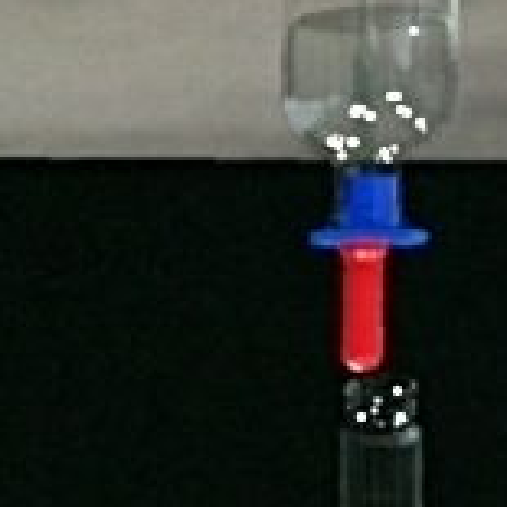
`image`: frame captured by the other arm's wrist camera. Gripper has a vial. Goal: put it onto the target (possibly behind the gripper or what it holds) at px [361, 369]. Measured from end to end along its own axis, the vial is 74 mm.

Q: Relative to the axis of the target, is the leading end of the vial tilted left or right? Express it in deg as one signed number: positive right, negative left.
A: -1

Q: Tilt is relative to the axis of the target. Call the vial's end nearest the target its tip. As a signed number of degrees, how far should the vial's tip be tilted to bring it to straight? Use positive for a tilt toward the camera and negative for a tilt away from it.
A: -17°

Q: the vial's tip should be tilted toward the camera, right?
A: no
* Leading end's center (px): (380, 383)
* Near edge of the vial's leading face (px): (380, 395)
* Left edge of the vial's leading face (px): (344, 383)
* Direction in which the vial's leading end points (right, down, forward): [-0.08, -0.95, -0.31]
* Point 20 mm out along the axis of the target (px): (361, 428)
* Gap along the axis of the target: 5 mm
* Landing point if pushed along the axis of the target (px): (380, 369)
